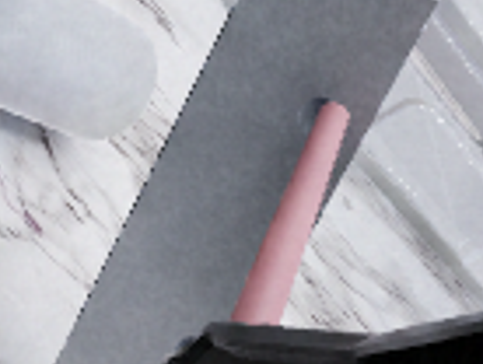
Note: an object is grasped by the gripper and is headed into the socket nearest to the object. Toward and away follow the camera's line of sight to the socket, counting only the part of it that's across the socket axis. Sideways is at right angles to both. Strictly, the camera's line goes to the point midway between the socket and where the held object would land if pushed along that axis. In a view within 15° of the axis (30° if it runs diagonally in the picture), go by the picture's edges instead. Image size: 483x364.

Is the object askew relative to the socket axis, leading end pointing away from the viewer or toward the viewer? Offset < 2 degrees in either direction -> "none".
Toward
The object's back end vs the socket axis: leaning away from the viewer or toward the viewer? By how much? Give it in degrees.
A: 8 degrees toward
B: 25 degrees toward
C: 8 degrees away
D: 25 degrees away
D
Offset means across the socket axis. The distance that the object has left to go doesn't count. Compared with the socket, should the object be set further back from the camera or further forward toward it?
Further back
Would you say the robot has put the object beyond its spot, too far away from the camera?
No
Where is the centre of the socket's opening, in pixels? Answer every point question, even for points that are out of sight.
(321, 119)
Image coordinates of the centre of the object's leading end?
(335, 111)
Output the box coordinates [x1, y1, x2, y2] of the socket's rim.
[298, 97, 344, 141]
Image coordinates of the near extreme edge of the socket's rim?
(329, 99)
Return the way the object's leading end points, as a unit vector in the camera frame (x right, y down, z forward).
[0.21, -0.67, 0.72]
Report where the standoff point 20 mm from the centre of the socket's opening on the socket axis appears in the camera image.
(304, 159)
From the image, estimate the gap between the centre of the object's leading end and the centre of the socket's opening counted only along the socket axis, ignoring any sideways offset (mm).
3.0
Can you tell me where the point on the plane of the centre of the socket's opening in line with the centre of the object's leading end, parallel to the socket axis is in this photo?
(337, 106)
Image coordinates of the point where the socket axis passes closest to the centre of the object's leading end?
(319, 125)
